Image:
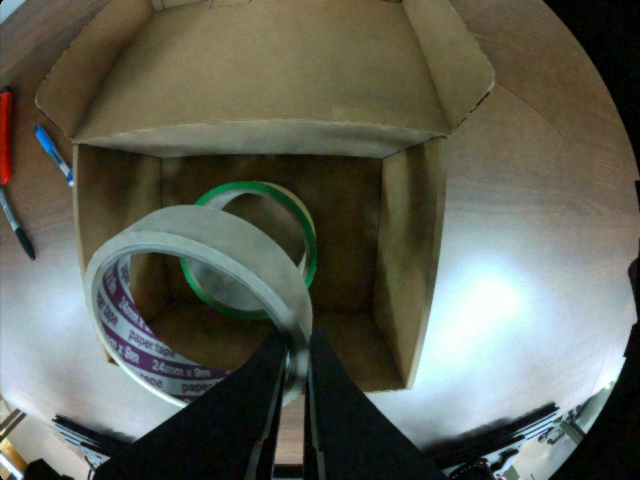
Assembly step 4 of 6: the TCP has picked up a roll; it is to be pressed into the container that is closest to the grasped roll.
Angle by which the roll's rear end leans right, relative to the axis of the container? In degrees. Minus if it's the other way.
-2
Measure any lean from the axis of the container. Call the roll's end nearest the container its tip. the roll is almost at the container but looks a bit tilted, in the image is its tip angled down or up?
its tip is angled up.
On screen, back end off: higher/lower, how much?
Lower, 12°
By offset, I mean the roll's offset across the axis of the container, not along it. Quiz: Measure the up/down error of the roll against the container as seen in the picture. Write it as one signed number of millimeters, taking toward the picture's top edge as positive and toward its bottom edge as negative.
-10.8 mm
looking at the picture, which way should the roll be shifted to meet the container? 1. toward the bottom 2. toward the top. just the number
2
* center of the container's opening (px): (228, 275)
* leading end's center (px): (205, 309)
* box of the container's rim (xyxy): [77, 135, 441, 389]
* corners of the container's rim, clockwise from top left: (77, 142), (441, 135), (405, 389), (107, 362)
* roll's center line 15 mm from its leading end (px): (192, 333)
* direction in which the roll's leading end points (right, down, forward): [0.00, -0.39, 0.92]
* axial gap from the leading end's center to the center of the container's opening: 13.3 mm
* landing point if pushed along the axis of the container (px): (214, 297)
